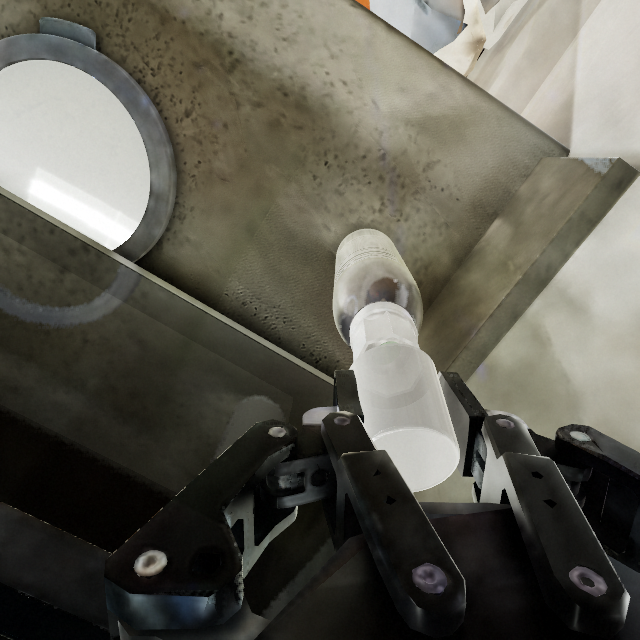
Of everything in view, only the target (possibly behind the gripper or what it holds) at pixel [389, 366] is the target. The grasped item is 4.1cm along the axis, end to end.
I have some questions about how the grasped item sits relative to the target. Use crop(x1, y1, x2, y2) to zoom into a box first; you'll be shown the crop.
crop(280, 310, 490, 520)
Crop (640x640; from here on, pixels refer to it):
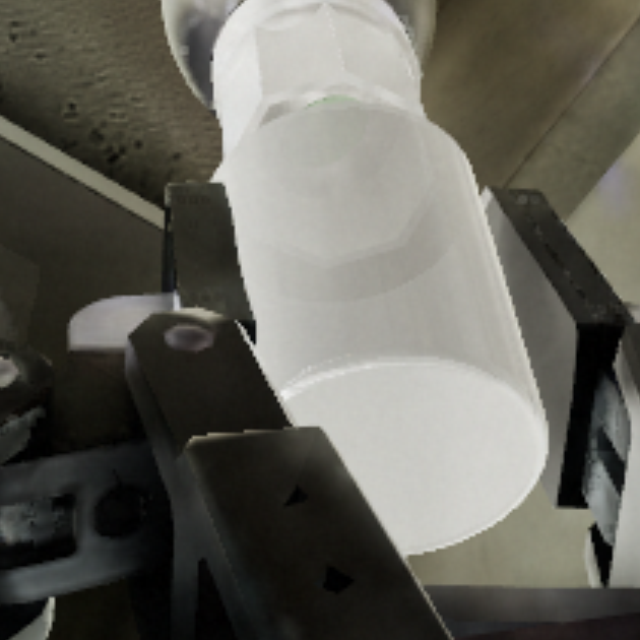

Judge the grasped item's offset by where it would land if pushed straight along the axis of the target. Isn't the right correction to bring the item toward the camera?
Yes

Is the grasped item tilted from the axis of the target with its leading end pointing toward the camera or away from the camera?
Toward

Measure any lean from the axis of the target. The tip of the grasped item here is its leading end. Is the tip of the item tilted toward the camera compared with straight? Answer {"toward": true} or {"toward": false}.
{"toward": true}
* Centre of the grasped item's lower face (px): (339,210)
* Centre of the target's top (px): (333,172)
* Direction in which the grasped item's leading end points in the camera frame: [0.00, -0.55, 0.83]
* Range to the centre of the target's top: 18.4 cm
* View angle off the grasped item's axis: 42°
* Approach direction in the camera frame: [0.05, -0.35, 0.94]
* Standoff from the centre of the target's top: 7.8 mm
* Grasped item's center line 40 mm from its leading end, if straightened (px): (379,393)
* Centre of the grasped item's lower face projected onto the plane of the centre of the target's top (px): (333,183)
